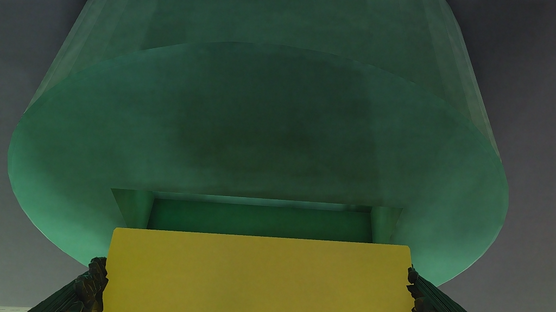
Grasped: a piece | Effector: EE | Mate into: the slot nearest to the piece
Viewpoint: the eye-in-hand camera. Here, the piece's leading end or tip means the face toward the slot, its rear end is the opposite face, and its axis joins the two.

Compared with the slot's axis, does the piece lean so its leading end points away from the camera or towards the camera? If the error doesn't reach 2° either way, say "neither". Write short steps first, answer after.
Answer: Leading end at (261, 257)
10 mm back along its center line: (258, 303)
If it were straight, that would be at (257, 301)
The difference has a component of 2.4 px away from the camera
At about 1.81 px/mm, that's 2.4 / 1.81 = 1.3 mm
Its rear end leans asin(1.3 / 10) = 7° that way, so its leading end points towards the camera
Final answer: towards

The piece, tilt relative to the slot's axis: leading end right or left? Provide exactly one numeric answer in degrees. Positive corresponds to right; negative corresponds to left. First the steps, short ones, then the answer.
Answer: Leading end at (261, 257)
10 mm back along its center line: (258, 303)
If it were straight, that would be at (257, 301)
The difference has a component of 1.1 px right
At about 4.77 px/mm, that's 1.1 / 4.77 = 0.2 mm
Its rear end leans asin(0.2 / 10) = 1° that way, so its leading end points left
Final answer: -1

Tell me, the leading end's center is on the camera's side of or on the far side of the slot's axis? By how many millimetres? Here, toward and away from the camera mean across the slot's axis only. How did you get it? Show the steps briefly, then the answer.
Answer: Leading end at (261, 257), slot at (256, 234)
Gap along the axis ≈ 5.4 mm
Pushed straight in, it lands at (263, 236)
Its miss has a component of 1.8 px away from the camera
Scale that way ≈ 2.15 px/mm
Offset = 1.8 / 2.15 = 0.8 mm
Final answer: far side, 0.8 mm

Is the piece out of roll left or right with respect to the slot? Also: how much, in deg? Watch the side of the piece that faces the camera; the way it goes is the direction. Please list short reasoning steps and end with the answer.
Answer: Across its leading end, its midline runs from (130, 249) to (391, 265)
Matched to the slot, that would run from (131, 250) to (392, 264)
So it's rolled about 1° right
Final answer: right, 1°

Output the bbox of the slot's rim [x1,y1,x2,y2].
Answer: [110, 188, 403, 271]

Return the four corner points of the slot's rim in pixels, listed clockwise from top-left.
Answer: (110, 188), (403, 208), (374, 271), (139, 254)

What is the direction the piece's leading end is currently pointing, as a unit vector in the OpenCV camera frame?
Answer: [0.05, -0.86, 0.52]

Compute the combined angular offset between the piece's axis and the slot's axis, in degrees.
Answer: 8°
